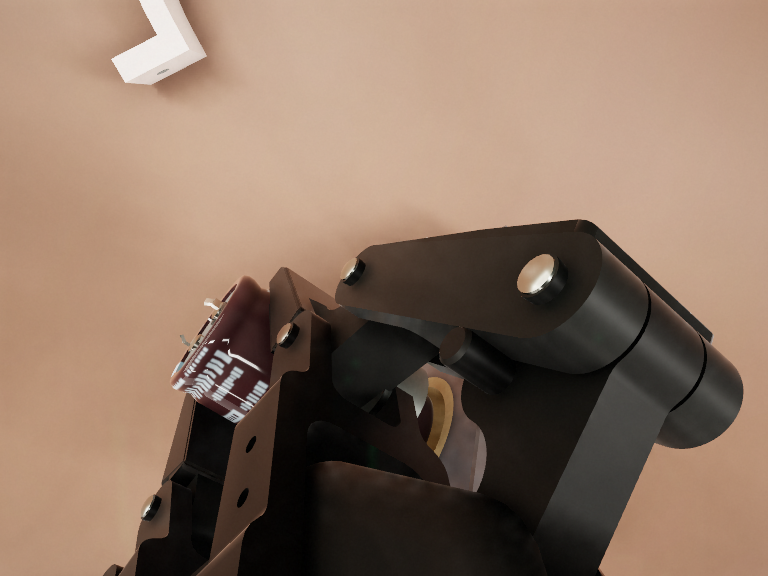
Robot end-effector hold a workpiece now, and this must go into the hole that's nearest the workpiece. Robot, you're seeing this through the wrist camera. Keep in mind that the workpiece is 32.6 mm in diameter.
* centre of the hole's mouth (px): (399, 445)
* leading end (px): (397, 444)
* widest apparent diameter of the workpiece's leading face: 120 px
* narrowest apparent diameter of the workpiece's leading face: 51 px
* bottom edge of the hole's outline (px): (362, 507)
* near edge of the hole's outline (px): (427, 464)
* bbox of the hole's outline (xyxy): [357, 386, 445, 511]
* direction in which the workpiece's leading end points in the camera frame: [0.78, 0.56, 0.28]
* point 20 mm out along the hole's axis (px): (343, 409)
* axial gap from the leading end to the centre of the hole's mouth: 2.3 mm
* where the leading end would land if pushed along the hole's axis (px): (403, 448)
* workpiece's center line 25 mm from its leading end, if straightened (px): (324, 398)
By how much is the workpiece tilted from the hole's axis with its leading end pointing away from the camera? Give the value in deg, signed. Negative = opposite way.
0
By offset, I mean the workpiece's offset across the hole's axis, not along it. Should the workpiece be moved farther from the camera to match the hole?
Yes
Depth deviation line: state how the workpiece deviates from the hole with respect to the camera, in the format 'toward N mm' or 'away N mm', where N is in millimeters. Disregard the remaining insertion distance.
toward 3.3 mm
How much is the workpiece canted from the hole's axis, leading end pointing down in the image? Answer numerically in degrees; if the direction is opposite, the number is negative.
-1
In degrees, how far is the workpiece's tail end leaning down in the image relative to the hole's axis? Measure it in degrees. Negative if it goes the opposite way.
+1
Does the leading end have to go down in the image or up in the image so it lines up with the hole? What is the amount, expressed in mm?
0.0 mm
